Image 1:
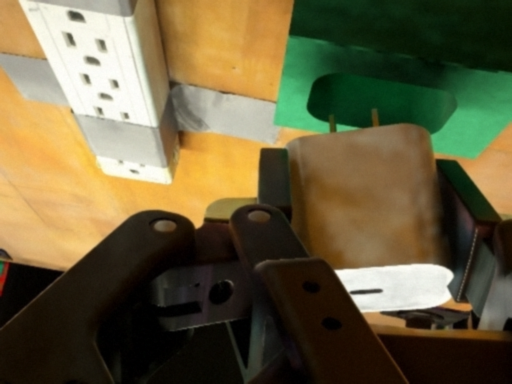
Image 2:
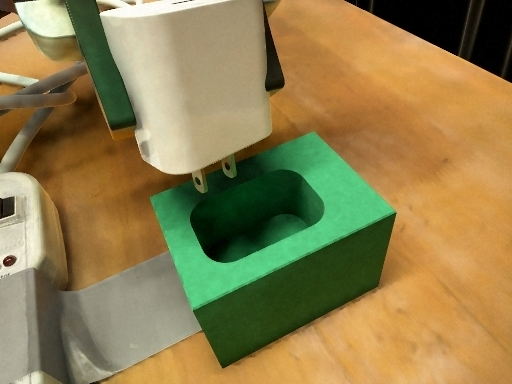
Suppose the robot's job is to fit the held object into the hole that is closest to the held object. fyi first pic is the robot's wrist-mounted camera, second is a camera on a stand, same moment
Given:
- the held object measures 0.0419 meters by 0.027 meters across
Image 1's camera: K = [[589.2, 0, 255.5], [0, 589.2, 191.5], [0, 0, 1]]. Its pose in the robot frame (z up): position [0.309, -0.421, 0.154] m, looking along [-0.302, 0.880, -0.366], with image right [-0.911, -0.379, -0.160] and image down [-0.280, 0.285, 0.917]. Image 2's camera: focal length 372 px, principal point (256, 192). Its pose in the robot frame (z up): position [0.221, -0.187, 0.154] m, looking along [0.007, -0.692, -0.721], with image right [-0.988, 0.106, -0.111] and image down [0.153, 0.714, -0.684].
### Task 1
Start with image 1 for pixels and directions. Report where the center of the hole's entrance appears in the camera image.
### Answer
(378, 107)
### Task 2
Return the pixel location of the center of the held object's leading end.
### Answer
(353, 115)
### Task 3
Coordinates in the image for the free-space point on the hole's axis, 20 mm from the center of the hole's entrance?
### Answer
(373, 162)
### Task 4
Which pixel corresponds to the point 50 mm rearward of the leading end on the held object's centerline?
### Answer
(364, 264)
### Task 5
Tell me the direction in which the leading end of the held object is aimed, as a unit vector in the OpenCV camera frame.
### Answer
[0.03, -0.84, 0.55]
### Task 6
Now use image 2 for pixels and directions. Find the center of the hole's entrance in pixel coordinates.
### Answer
(256, 211)
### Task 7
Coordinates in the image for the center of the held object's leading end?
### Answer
(216, 183)
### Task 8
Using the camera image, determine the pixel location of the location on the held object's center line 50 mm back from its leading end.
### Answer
(189, 32)
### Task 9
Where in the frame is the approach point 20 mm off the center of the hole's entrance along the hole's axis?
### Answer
(249, 171)
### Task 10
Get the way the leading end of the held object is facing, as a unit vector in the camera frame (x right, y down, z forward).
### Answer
[0.09, 0.83, 0.54]
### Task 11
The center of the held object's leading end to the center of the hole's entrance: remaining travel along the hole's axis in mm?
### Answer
10.6 mm
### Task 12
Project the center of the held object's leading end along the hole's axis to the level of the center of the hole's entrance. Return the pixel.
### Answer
(221, 203)
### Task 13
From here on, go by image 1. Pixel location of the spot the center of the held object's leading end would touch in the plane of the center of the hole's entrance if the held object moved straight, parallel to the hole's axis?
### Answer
(356, 85)
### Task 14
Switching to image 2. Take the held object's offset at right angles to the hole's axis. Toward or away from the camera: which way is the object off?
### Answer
Away from the camera
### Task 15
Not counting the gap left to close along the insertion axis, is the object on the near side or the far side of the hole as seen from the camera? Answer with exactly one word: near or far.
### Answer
far
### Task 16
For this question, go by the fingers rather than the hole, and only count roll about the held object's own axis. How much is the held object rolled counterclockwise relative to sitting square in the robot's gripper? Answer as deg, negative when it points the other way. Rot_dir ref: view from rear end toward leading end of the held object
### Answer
+17
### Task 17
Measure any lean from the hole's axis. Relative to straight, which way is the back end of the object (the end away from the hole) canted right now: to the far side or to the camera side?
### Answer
Far side
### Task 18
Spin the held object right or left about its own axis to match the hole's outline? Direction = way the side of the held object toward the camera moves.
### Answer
left
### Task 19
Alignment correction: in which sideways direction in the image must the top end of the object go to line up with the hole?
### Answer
Left
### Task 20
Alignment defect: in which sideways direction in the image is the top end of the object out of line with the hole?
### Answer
Right
